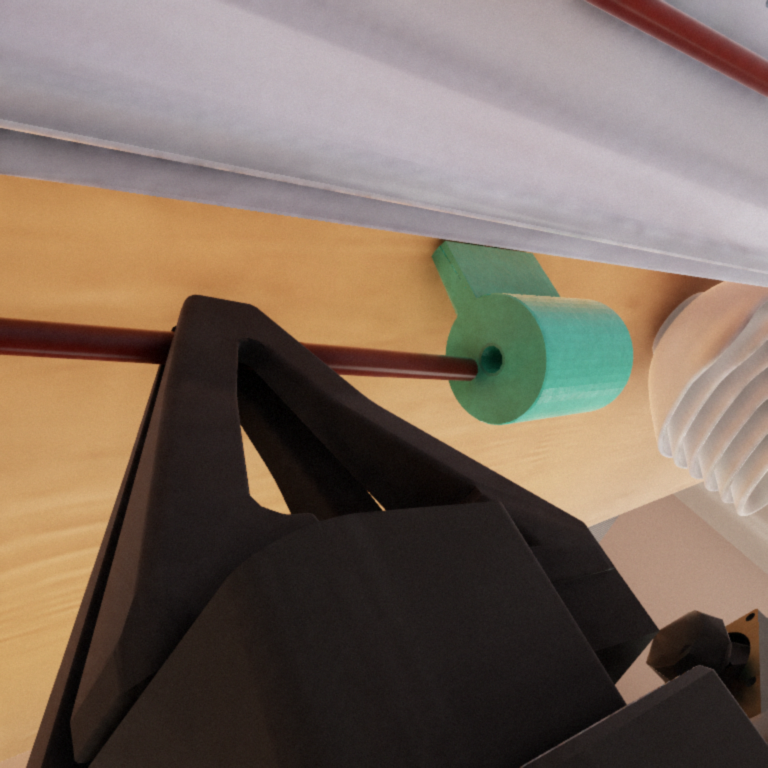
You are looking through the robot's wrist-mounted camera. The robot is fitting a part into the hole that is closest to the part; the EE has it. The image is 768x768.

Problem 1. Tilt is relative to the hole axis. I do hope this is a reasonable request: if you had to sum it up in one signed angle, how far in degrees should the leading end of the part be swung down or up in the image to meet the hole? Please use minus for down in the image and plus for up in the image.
+5°
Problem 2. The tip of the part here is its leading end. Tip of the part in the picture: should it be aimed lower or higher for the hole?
higher
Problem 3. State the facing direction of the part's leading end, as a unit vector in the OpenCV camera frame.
[0.73, 0.03, 0.69]
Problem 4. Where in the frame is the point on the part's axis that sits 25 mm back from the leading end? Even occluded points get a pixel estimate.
(404, 364)
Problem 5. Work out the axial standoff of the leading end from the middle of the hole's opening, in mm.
1.8
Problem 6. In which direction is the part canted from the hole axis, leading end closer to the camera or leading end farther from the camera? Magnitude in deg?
4° farther
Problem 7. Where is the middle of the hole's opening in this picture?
(491, 359)
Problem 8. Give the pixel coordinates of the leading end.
(468, 369)
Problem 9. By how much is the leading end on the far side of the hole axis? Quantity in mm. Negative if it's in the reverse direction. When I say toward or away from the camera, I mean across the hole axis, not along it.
6.8
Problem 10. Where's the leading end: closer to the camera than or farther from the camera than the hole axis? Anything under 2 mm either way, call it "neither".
Farther
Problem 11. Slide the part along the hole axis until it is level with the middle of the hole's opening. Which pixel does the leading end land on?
(473, 369)
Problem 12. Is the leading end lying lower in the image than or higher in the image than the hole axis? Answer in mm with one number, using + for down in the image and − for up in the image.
2.4
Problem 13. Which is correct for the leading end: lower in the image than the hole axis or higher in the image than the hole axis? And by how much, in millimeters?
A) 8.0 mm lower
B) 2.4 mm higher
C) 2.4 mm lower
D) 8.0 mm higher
C
